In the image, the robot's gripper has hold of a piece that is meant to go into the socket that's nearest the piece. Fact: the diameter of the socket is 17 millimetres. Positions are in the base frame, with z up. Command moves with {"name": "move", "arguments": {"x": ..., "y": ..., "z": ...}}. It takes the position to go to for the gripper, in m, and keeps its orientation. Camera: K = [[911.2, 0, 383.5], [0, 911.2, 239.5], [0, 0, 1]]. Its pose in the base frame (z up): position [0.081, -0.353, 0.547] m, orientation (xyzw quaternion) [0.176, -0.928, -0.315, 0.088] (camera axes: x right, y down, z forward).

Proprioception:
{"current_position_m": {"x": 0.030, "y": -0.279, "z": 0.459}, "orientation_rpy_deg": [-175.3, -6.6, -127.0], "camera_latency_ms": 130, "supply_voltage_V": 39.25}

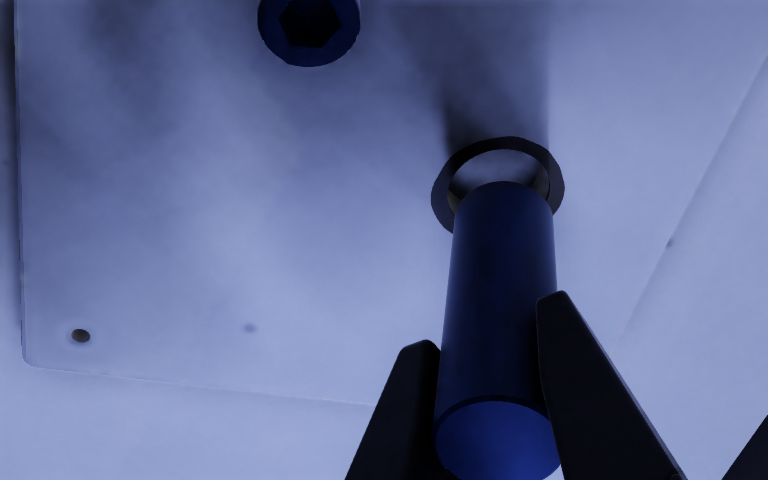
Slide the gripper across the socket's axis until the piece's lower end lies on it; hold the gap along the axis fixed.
{"name": "move", "arguments": {"x": 0.031, "y": -0.281, "z": 0.459}}

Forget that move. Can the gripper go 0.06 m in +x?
{"name": "move", "arguments": {"x": 0.090, "y": -0.279, "z": 0.459}}

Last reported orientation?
[-175.3, -6.6, -127.0]
